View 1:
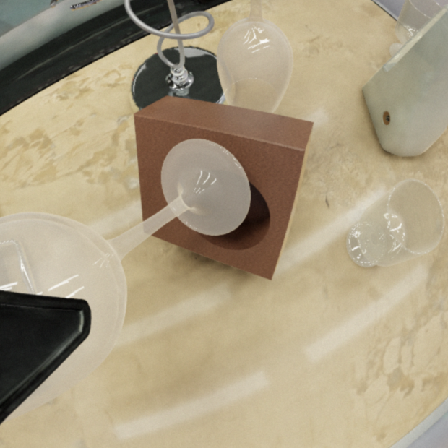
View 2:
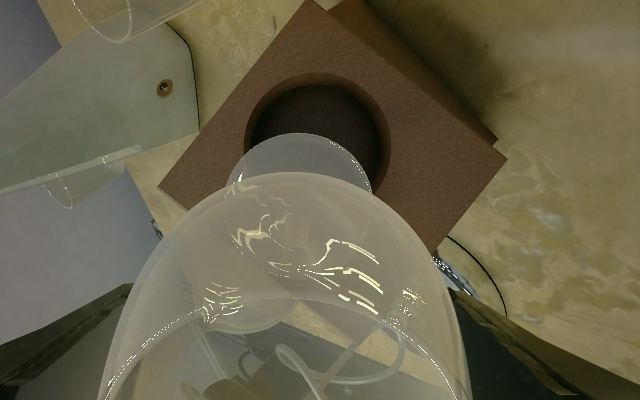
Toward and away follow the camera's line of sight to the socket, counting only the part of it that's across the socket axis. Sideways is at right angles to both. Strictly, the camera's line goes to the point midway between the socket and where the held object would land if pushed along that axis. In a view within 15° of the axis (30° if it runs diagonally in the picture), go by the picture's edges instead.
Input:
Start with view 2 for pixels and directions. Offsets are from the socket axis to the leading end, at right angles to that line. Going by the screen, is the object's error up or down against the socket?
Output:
The error is down on the screen.
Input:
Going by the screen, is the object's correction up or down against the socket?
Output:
The correction is up on the screen.
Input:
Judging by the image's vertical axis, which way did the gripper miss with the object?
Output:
Down
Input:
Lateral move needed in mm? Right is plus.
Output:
9.6 mm
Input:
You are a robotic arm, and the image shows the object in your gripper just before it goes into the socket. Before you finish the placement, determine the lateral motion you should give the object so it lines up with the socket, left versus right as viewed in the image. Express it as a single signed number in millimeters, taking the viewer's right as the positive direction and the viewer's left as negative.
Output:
+9.6 mm
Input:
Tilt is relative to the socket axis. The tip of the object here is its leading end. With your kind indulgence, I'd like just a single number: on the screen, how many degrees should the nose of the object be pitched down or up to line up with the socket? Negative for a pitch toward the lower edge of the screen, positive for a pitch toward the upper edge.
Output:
-10°
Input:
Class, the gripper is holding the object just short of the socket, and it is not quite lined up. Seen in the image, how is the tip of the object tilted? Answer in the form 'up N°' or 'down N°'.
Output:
up 10°
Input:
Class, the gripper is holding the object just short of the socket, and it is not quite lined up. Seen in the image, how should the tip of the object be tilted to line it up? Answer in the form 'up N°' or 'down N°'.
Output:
down 10°
